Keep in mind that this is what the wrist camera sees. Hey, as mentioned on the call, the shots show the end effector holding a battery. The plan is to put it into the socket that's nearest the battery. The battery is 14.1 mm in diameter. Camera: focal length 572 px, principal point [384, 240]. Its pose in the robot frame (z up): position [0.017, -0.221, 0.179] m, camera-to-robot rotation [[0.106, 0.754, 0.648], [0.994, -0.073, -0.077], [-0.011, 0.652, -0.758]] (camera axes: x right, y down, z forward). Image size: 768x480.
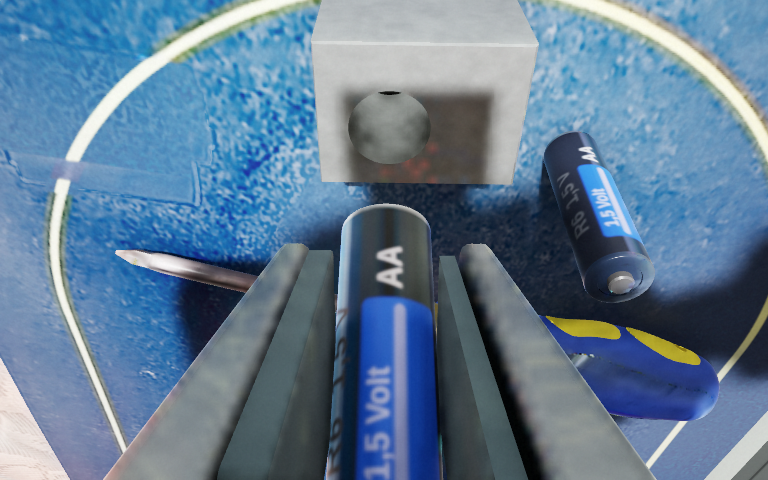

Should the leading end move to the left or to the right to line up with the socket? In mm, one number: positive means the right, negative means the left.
0
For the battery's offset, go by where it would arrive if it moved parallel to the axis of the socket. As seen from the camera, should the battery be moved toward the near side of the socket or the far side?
near
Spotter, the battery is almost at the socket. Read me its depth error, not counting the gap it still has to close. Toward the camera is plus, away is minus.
-2 mm
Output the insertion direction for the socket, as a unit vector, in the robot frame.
[0.00, 0.00, -1.00]
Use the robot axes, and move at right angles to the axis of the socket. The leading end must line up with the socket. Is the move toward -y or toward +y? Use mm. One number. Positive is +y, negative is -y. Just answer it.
1
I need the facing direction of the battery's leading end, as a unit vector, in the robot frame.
[-0.23, 0.02, -0.97]
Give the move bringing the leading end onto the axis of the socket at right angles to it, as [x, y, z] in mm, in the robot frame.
[-2.4, 0.7, 0.0]
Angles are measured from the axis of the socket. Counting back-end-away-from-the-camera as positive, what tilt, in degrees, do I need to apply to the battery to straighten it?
-13 degrees
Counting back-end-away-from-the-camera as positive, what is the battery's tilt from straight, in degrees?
13 degrees
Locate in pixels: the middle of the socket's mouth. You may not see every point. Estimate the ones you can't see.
[389, 129]
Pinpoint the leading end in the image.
[386, 228]
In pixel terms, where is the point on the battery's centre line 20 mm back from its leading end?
[385, 343]
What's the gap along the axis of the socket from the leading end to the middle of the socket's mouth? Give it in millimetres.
27 mm
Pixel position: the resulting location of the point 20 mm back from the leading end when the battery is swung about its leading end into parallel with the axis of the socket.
[385, 324]
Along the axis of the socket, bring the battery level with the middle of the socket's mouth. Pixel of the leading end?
[387, 140]
